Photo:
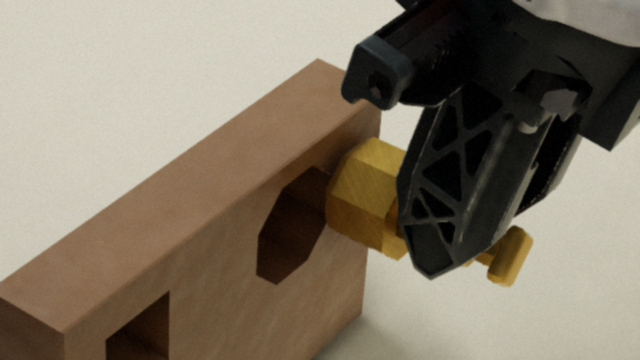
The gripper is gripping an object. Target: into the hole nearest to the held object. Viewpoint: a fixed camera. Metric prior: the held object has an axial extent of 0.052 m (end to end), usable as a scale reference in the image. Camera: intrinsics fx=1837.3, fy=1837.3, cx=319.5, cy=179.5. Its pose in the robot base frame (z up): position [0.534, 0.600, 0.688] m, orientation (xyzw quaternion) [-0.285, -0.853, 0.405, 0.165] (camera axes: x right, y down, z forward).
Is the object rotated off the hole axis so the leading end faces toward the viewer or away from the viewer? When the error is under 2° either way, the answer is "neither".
neither
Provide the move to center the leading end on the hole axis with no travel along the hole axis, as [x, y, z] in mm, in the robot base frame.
[19.9, 5.4, -2.4]
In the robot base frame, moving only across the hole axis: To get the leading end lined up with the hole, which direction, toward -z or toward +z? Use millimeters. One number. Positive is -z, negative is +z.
2
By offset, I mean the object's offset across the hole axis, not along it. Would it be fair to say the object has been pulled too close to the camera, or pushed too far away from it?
pushed
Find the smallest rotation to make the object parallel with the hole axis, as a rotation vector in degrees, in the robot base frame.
[-2, 0, 0]
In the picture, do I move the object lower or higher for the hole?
Move it lower in the picture.
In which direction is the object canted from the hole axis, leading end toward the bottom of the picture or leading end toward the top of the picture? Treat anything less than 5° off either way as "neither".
neither
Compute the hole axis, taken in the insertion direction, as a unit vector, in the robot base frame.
[0.26, -0.96, 0.00]
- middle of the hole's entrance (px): (295, 225)
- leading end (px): (350, 182)
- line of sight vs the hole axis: 64°
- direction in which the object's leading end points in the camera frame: [-0.80, -0.38, 0.46]
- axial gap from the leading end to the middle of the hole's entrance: 2 mm
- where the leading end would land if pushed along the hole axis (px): (343, 179)
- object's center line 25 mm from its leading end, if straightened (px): (430, 222)
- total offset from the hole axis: 21 mm
